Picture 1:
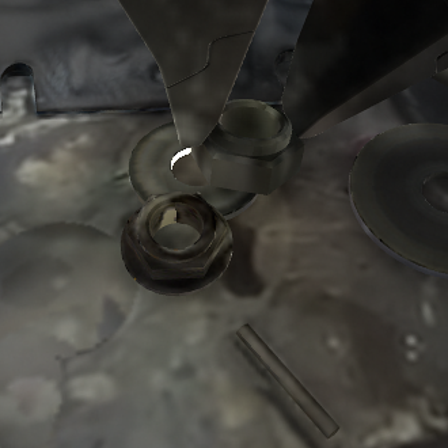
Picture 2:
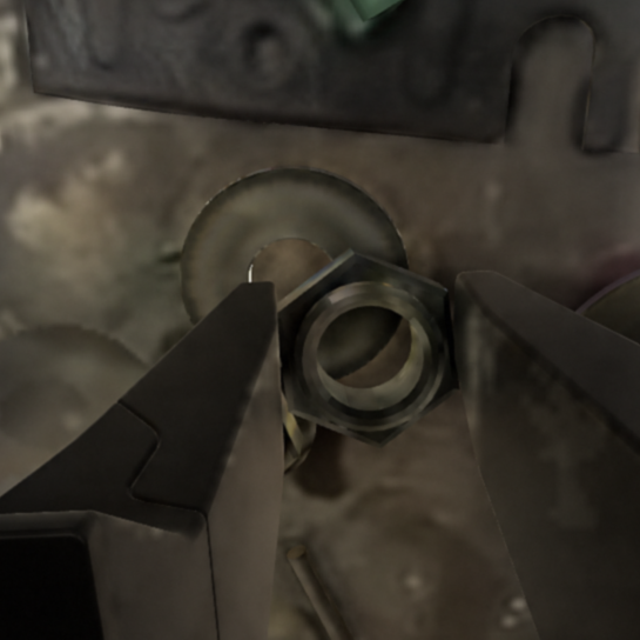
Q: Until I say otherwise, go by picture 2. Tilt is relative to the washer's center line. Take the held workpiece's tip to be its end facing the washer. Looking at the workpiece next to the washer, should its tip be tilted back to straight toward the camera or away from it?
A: Its tip should be tilted back toward the camera.
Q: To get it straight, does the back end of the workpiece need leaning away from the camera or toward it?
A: Away from the camera
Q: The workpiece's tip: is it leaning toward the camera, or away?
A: away
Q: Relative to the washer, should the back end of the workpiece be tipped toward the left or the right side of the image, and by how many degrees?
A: Toward the left side, 4 degrees
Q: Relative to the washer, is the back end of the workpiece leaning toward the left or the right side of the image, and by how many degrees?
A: Toward the right side, 4 degrees
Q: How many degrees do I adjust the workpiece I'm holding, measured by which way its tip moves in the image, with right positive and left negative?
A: 4°
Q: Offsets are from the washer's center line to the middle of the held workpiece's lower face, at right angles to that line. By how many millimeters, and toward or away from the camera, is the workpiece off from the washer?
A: 4 mm away from the camera.
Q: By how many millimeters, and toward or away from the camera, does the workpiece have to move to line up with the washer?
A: 4 mm toward the camera.
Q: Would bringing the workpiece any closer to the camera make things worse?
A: No
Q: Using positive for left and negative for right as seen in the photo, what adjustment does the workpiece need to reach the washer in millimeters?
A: +9 mm
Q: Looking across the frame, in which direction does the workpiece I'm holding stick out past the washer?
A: To the right.
